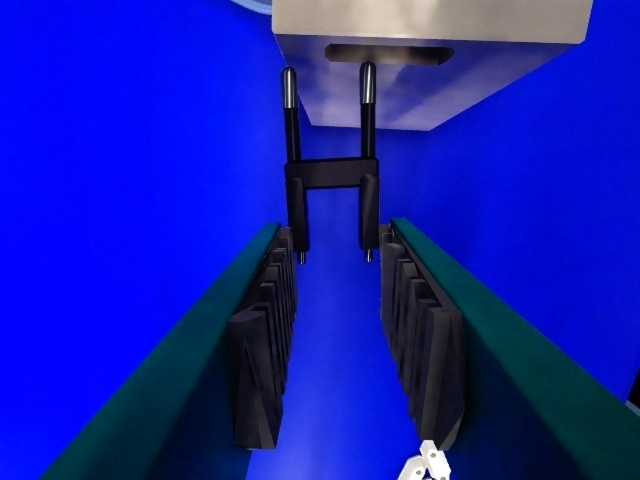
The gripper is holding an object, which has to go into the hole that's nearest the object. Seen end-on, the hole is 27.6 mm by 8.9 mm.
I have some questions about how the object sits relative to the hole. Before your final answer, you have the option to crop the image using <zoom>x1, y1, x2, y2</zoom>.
<zoom>210, 0, 600, 390</zoom>
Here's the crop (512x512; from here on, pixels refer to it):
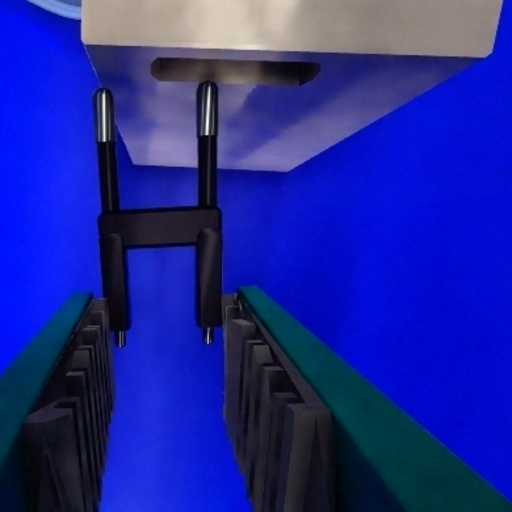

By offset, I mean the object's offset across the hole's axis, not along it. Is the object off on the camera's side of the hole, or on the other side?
the other side

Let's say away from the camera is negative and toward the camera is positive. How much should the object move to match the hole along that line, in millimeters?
+2.9 mm

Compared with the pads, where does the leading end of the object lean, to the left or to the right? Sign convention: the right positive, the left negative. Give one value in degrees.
0
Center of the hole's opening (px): (232, 72)

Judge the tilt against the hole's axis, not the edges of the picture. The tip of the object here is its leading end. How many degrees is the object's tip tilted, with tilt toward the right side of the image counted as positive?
-6°

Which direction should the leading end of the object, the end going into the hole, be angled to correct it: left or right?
right
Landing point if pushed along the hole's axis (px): (154, 78)

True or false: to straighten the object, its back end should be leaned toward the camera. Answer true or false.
true

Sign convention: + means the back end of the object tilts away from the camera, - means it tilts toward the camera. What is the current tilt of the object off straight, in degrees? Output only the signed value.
+5
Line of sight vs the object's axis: 75°
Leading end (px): (154, 84)
